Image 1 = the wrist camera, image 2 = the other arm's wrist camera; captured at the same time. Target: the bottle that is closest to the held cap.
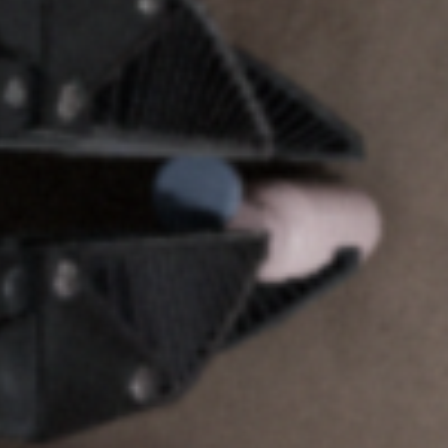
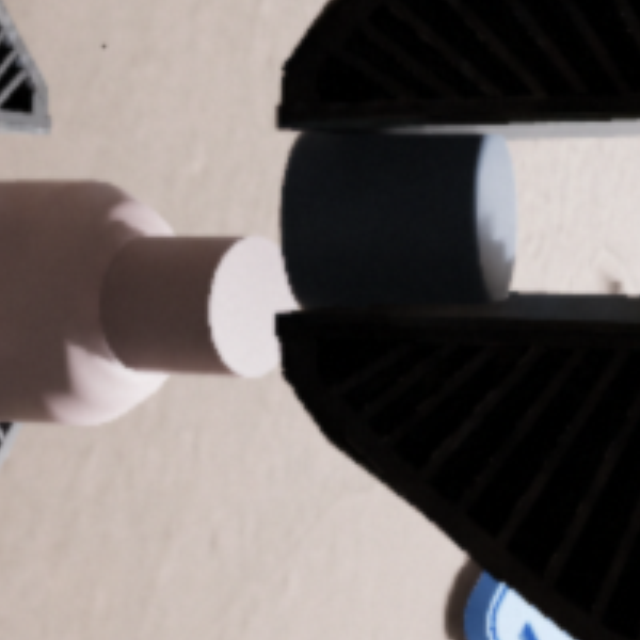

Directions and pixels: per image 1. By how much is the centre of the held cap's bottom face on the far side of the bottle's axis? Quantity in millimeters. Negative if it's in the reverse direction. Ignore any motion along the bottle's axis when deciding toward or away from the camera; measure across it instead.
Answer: 3.9
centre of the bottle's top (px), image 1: x=238, y=232
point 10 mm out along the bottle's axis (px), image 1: x=218, y=233
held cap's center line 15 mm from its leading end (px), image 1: x=192, y=193
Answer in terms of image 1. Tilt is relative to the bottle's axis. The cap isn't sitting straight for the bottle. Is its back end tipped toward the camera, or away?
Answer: Toward
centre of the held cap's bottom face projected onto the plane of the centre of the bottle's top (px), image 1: x=219, y=194
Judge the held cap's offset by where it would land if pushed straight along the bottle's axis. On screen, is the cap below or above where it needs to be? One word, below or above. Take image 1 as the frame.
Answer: above
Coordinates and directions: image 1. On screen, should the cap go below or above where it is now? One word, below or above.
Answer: below
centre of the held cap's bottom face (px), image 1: x=201, y=194
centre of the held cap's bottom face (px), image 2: x=308, y=220
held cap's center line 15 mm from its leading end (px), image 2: x=498, y=219
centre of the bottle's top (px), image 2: x=255, y=306
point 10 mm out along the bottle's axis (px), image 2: x=358, y=308
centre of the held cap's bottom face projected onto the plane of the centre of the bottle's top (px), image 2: x=221, y=220
